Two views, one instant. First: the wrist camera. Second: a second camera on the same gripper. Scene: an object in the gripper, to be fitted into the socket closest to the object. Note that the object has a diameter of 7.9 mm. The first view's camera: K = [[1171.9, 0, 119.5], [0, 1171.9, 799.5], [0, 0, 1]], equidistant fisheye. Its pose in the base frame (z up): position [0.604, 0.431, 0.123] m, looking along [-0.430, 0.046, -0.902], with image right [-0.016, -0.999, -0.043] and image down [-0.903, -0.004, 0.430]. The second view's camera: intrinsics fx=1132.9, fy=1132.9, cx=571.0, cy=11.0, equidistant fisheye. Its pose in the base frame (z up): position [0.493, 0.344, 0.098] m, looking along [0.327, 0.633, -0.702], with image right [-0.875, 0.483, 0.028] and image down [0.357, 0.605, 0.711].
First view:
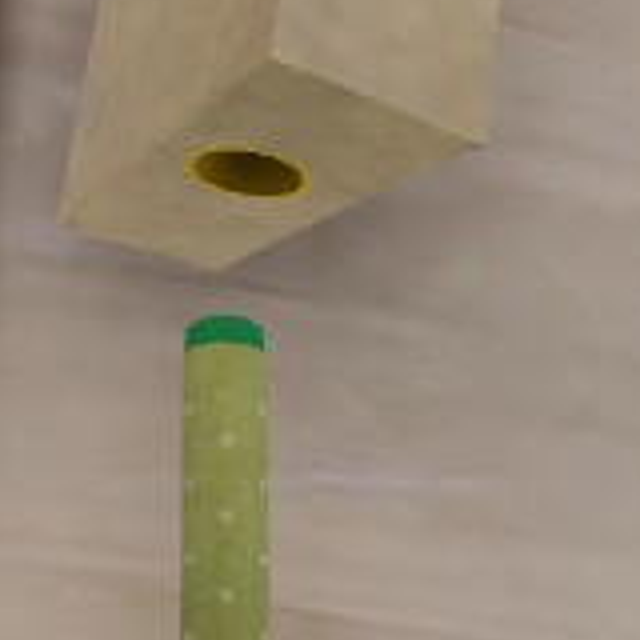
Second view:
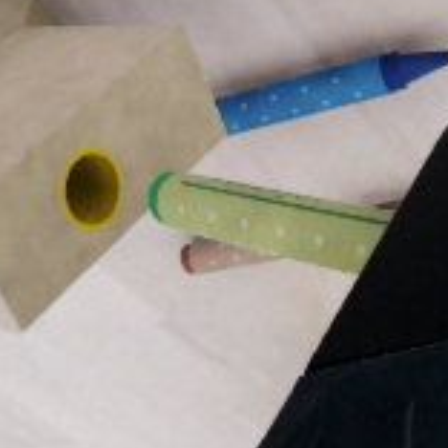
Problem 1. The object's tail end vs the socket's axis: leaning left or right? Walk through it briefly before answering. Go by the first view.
Leading end at (224, 330)
20 mm back along its center line: (225, 532)
If it were straight, that would be at (192, 535)
The difference has a component of 32.1 px right
At about 10.98 px/mm, that's 32.1 / 10.98 = 2.9 mm
Its tail end leans asin(2.9 / 20) = 8° that way, so its leading end points left
=> Right

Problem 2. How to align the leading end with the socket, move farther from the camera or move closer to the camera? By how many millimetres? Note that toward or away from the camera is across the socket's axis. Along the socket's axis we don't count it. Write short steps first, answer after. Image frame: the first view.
The first view: leading end at (224, 330), socket at (247, 173)
The second view: leading end at (169, 197), socket at (92, 189)
Let g be the gap along the axis, d the offset away from the first view's camera, and s the offset to the right in the first view
s ≈ 0.1 mm
In the first view it looks 15.2 mm out along the axis: 0.92 g + 0.4 d = 15.2
In the second view it looks -0.1 mm across the axis (down is positive): -0.9 d - 0.44 s = -0.1
Solving: g = 16.5 mm, d = 0.1 mm
=> Closer, 0.1 mm

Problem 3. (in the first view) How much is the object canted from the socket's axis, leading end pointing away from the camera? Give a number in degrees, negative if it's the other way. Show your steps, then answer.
If it were straight, the object would be seen about 74° from end-on
It's seen about 66° from end-on
Its tail end leans 74 - 66 = 8° closer to the camera, so its leading end points farther from the camera
=> +8

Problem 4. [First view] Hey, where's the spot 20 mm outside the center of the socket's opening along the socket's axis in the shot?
(218, 364)

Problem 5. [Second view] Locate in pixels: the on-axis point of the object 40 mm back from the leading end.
(363, 241)

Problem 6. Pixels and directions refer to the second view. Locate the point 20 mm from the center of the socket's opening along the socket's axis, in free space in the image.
(187, 201)

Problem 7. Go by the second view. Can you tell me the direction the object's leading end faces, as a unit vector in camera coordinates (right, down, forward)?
[-0.80, 0.00, 0.60]

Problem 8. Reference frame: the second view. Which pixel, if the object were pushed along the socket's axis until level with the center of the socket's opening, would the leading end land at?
(92, 188)

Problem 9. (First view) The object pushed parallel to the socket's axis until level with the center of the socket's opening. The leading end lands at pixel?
(248, 174)

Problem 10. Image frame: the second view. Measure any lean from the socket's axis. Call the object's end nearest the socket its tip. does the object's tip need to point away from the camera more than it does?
no
